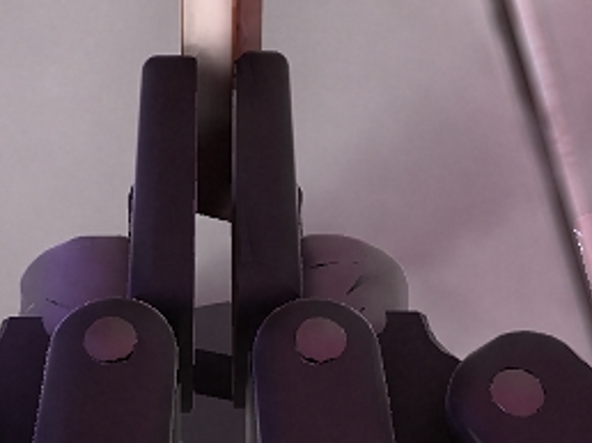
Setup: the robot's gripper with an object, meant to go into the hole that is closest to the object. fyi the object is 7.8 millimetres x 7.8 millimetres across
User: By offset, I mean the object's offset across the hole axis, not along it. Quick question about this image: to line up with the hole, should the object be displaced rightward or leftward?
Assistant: It should be displaced rightward.

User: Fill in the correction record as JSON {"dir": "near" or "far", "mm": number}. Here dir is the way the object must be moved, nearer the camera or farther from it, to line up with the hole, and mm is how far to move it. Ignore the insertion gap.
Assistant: {"dir": "far", "mm": 3.7}

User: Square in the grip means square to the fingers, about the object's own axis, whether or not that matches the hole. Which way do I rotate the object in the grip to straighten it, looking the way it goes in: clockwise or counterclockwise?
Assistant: counterclockwise

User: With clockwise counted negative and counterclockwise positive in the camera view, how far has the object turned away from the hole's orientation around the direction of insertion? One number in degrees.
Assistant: -22°

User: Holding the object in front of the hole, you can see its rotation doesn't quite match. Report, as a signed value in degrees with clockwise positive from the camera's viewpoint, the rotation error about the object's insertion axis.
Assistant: +22 degrees

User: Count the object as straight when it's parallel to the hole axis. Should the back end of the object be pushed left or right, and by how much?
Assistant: Right, 13°

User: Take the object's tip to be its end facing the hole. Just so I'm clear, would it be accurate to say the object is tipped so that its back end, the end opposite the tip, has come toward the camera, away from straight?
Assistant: No
